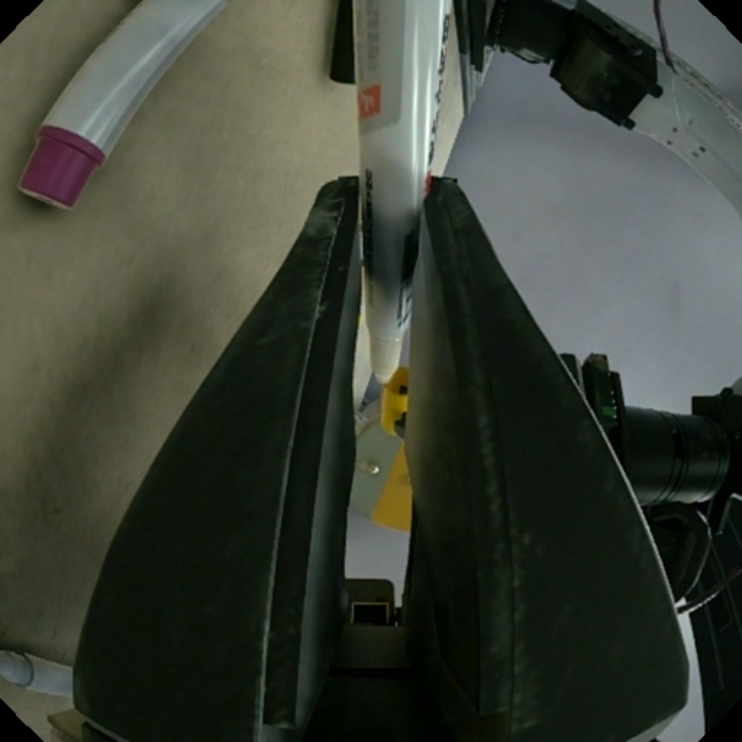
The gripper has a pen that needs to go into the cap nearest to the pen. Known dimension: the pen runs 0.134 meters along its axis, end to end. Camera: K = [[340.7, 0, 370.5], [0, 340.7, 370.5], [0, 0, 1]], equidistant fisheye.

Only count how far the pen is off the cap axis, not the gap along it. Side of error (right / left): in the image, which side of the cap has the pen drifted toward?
Left
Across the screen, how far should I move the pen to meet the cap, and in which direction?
6 mm to the right
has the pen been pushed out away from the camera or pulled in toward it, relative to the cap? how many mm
pulled in toward the camera, 2 mm
